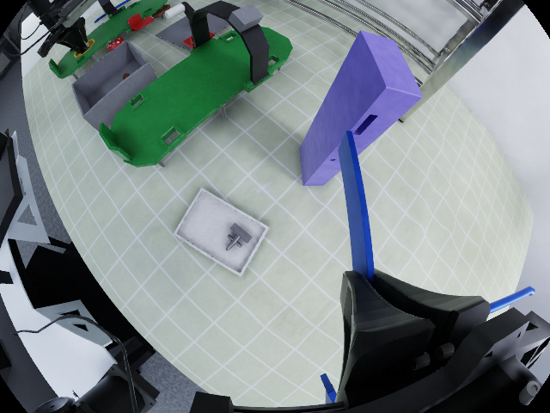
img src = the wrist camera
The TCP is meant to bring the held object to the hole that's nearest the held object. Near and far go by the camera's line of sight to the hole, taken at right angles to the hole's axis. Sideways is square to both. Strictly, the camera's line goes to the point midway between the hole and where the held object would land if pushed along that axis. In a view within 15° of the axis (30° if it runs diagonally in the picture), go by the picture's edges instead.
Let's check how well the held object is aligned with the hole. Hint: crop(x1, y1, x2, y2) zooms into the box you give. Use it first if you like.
crop(280, 70, 480, 270)
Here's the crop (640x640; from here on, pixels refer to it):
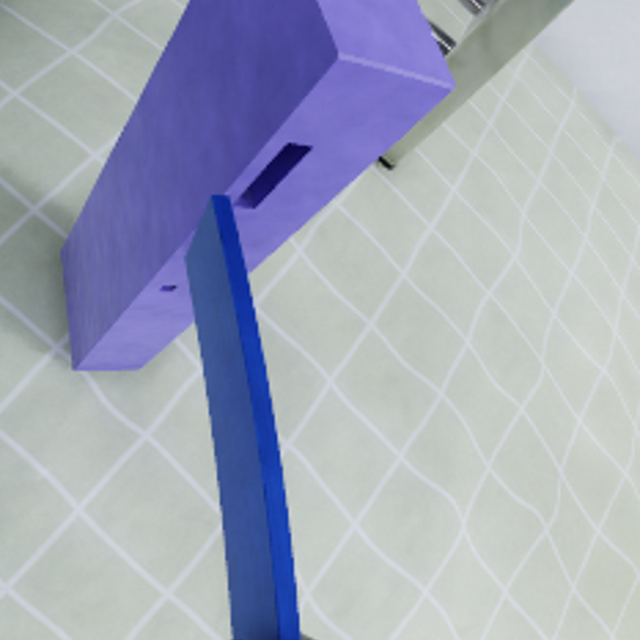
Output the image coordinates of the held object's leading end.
(205, 228)
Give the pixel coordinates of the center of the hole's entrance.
(270, 178)
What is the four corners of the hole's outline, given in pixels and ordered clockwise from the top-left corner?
(287, 142), (313, 146), (255, 208), (230, 206)
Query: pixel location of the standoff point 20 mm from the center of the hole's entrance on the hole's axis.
(290, 266)
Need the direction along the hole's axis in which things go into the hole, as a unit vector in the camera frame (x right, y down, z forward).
[-0.06, -0.98, 0.19]
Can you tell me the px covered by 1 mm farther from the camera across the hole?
2.3
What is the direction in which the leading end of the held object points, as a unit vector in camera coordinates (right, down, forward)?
[-0.03, -0.95, 0.31]
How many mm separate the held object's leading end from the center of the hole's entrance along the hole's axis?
6.7 mm
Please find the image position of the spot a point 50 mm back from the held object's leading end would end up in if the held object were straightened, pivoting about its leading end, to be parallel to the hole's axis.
(242, 465)
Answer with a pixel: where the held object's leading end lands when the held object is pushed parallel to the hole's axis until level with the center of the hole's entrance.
(199, 200)
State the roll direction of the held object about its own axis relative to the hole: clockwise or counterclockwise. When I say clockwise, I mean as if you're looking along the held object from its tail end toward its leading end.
counterclockwise
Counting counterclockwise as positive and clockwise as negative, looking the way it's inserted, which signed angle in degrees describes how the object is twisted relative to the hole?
7.9°
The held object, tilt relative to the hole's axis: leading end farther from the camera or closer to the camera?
farther
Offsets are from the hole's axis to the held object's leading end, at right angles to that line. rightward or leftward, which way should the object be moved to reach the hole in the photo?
rightward
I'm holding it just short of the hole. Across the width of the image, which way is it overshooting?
To the left.
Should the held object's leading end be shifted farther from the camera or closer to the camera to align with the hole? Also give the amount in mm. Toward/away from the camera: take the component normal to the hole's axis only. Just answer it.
closer, 4.0 mm
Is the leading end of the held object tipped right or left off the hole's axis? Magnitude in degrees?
left, 1.3°
